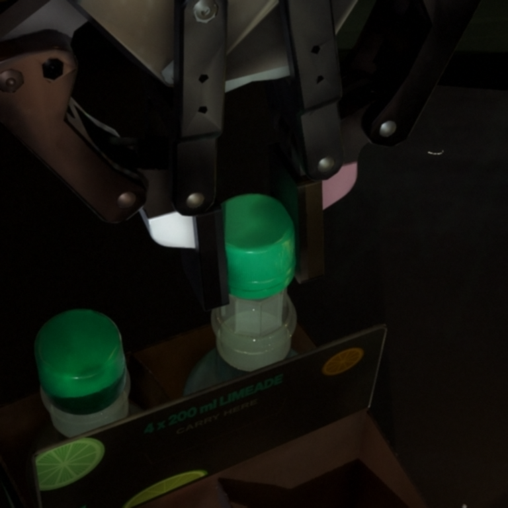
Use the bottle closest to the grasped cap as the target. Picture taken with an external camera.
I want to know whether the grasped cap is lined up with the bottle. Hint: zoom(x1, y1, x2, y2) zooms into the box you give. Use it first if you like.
zoom(170, 200, 290, 320)
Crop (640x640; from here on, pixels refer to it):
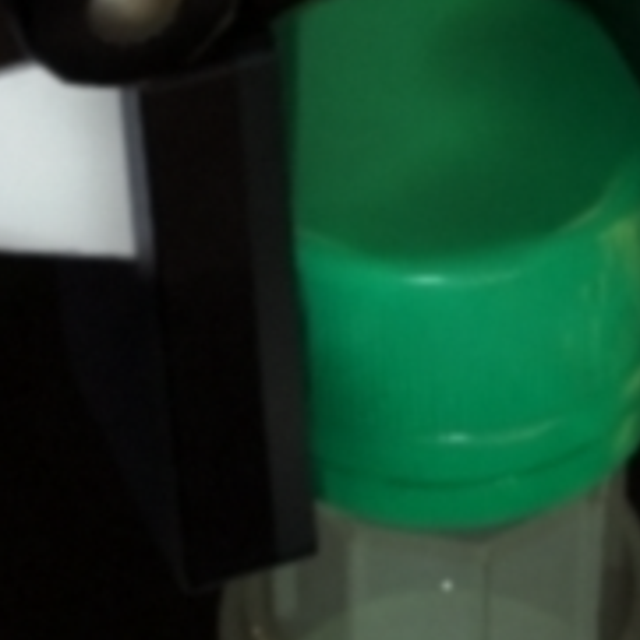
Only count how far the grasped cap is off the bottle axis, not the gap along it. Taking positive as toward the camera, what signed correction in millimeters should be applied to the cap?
+1 mm
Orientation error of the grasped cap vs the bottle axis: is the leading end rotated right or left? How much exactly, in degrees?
2.9° right
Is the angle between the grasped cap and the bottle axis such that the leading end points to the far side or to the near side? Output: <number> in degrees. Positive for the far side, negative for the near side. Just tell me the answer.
-5.5
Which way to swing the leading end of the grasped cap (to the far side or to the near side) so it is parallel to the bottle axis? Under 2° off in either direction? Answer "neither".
far side
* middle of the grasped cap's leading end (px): [449, 367]
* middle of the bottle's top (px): [451, 422]
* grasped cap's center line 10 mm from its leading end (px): [441, 241]
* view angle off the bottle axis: 37.7°
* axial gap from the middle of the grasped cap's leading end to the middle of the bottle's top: 4 mm
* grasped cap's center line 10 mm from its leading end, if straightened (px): [450, 254]
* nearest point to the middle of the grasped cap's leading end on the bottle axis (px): [451, 377]
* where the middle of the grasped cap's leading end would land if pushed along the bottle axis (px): [448, 412]
